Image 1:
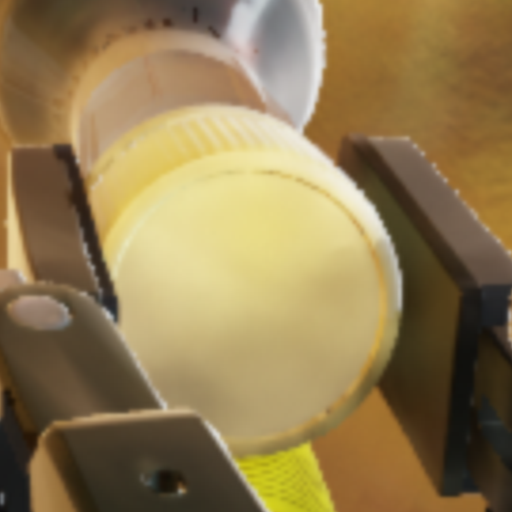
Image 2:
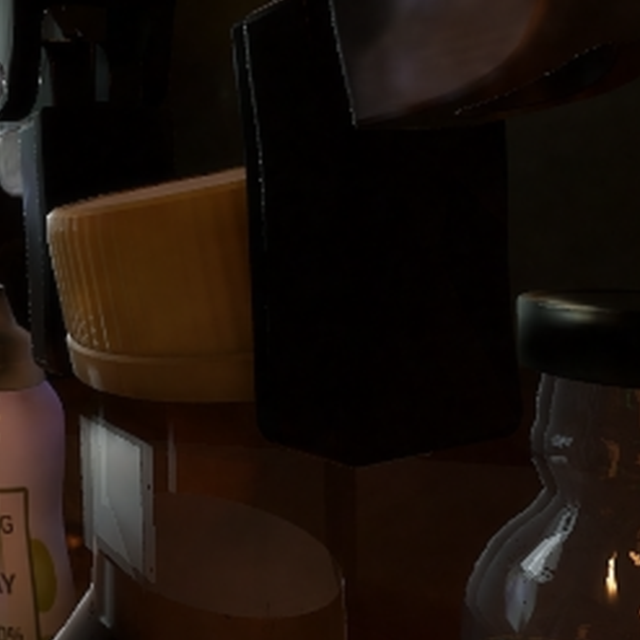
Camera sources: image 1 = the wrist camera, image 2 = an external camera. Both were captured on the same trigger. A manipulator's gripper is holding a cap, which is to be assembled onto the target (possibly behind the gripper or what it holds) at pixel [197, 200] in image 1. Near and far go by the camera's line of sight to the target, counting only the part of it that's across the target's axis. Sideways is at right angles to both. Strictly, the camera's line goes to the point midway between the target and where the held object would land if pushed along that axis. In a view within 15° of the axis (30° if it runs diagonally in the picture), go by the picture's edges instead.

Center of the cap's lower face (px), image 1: (209, 249)
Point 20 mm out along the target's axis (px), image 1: (222, 278)
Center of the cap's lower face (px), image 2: (219, 349)
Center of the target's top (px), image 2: (204, 412)
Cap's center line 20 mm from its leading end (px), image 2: (188, 183)
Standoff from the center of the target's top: 7.0 mm
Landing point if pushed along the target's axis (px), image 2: (221, 407)
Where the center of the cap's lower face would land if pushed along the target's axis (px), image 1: (200, 223)
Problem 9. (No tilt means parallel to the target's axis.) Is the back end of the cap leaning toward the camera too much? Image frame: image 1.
Yes
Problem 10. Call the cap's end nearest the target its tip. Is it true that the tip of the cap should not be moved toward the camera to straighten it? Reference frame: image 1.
No
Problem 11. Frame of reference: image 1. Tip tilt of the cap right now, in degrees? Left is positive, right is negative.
+5°
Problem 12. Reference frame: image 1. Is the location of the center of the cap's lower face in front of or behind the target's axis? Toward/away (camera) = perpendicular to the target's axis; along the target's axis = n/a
Behind
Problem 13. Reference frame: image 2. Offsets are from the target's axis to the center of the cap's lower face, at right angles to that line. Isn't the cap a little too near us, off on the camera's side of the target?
No
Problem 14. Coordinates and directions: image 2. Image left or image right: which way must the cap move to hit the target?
Image left
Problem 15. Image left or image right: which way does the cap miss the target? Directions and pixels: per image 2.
Image right
